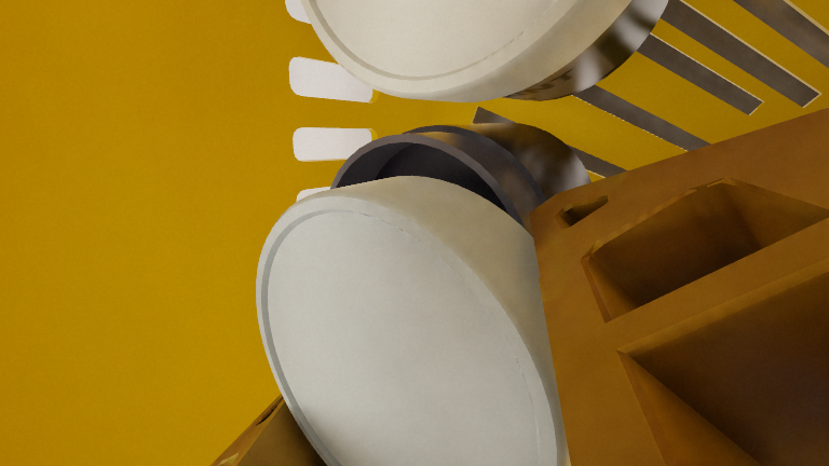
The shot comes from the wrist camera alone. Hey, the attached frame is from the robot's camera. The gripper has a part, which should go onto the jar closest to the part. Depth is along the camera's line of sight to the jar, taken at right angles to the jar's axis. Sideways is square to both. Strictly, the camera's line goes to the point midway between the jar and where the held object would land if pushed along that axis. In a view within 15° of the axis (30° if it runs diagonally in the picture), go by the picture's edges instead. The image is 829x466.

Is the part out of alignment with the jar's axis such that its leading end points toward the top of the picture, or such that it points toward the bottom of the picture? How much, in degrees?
1° down

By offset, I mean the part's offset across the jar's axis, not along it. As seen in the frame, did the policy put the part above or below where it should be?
Below

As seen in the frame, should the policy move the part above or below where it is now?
Above

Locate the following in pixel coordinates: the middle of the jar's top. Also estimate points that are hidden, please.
(408, 263)

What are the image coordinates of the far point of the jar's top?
(348, 312)

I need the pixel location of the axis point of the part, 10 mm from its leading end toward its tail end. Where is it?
(385, 360)

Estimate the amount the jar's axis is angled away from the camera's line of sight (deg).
42

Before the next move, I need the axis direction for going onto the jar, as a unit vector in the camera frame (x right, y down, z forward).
[0.57, -0.26, 0.78]

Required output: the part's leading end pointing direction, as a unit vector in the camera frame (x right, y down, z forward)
[0.57, -0.25, 0.78]

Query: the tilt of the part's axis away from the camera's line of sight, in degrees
46

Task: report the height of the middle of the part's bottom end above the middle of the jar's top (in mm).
6.2

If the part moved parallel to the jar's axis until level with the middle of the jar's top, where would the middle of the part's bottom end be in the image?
(439, 314)
